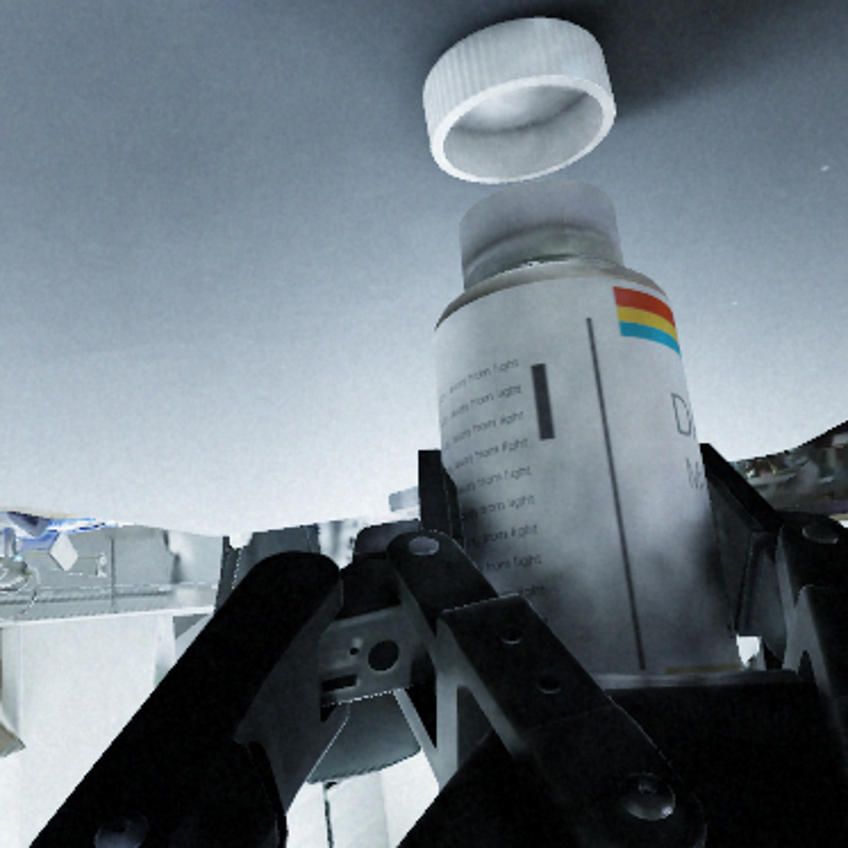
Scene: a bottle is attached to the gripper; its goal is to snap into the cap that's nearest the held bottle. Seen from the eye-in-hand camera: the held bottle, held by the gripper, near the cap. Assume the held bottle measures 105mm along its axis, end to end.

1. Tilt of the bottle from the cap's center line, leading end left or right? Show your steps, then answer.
Leading end at (535, 225)
50 mm back along its center line: (564, 437)
If it were straight, that would be at (577, 441)
The difference has a component of 11.5 px left
At about 4.94 px/mm, that's 11.5 / 4.94 = 2.3 mm
Its back end leans asin(2.3 / 50) = 3° that way, so its leading end points right
Final answer: right
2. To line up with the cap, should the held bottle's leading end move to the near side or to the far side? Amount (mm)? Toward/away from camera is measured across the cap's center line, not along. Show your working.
Leading end at (535, 225), cap at (522, 136)
Gap along the axis ≈ 15.8 mm
Pushed straight in, it lands at (523, 163)
Its miss has a component of 26.8 px to the far side
Scale that way ≈ 2.31 px/mm
Offset = 26.8 / 2.31 = 11.6 mm
Final answer: near side, 11.6 mm
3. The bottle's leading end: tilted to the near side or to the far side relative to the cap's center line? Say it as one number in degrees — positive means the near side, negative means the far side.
-6
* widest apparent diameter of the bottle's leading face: 158 px
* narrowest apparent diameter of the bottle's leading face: 81 px
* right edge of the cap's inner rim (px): (604, 115)
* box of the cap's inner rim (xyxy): [442, 84, 604, 178]
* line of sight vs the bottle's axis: 59°
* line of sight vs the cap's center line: 59°
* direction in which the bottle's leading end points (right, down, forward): [-0.06, -0.93, 0.35]
